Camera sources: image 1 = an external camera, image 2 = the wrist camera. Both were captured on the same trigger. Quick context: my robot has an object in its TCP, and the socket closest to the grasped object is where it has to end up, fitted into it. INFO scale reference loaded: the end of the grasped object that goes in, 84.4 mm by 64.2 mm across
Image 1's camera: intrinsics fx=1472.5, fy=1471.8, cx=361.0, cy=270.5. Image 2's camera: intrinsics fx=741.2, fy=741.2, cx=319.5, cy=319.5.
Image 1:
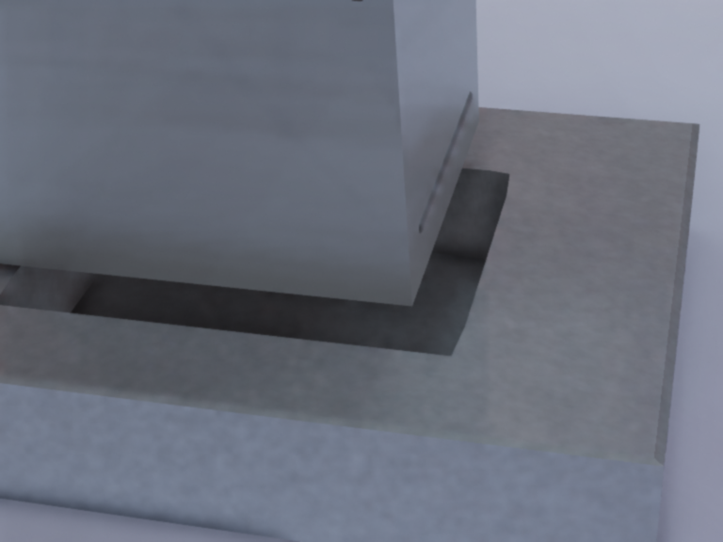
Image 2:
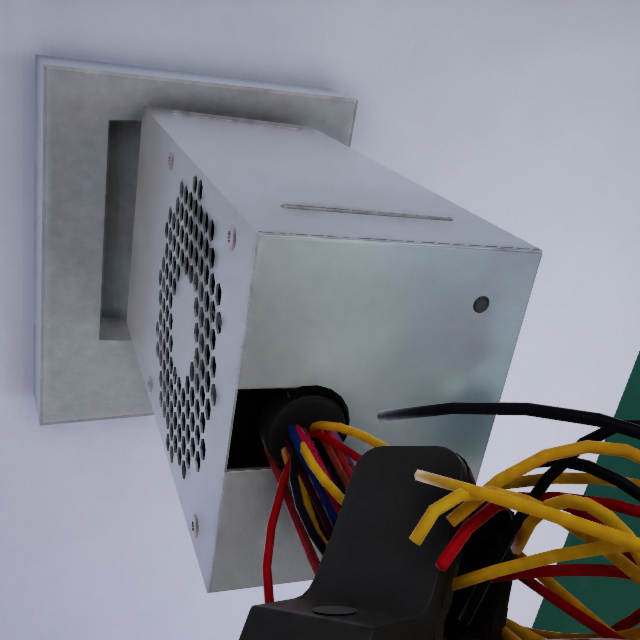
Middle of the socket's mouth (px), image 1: [268, 234]
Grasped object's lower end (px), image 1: [245, 188]
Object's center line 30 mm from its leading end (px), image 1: [227, 56]
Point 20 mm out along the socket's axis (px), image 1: [261, 143]
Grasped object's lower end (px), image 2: [217, 225]
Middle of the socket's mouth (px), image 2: [190, 237]
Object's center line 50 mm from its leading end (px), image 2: [251, 268]
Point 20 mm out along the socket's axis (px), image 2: [205, 255]
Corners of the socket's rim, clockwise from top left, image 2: [108, 118], [284, 132], [256, 334], [98, 341]
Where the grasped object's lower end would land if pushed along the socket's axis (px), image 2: [213, 221]
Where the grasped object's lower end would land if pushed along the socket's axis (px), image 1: [247, 209]
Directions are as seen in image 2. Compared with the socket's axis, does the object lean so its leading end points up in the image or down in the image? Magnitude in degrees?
Down, 2 deg
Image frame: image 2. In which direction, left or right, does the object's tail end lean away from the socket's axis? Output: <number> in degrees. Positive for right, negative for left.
-5
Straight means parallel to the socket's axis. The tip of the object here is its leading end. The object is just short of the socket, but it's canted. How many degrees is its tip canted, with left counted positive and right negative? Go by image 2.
-5°
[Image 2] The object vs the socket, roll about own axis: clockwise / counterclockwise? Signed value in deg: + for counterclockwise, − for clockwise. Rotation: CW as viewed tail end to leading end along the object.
-1
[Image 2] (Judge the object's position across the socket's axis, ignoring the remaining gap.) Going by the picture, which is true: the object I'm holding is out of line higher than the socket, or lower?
higher
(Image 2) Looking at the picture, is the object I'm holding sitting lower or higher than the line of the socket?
higher
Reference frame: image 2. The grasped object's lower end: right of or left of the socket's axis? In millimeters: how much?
Right, 9.7 mm
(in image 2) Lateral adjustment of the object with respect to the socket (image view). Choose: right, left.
Left
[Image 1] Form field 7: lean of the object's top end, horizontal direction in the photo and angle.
Left, 3°
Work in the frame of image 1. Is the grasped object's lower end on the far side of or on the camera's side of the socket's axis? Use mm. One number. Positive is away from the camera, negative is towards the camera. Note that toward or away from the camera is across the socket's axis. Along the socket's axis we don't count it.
10.5
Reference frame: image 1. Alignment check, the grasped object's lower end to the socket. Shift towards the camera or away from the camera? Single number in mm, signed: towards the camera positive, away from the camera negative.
10.5
